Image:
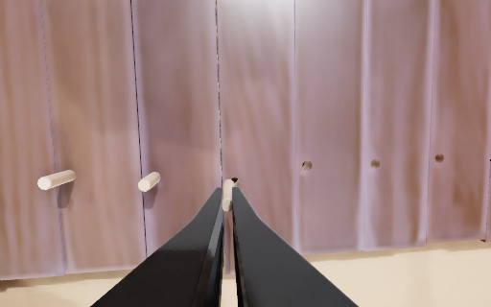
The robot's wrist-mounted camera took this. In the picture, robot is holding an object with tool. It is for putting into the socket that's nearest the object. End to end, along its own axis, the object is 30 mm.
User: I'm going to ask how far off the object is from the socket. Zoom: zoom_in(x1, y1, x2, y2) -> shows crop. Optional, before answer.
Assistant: zoom_in(180, 150, 280, 250)
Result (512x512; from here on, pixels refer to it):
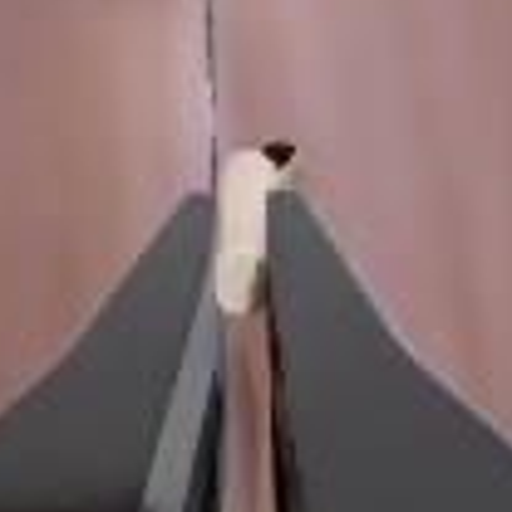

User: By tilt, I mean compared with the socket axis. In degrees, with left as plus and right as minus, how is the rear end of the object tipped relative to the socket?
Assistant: +3°

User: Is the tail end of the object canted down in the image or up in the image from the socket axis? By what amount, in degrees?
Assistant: Down, 4 degrees
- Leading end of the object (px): [247, 176]
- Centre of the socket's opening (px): [278, 168]
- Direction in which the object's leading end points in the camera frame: [-0.05, -0.16, 0.99]
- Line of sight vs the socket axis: 12 degrees
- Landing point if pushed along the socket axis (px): [245, 164]
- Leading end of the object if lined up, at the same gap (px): [282, 180]
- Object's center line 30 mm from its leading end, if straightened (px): [264, 256]
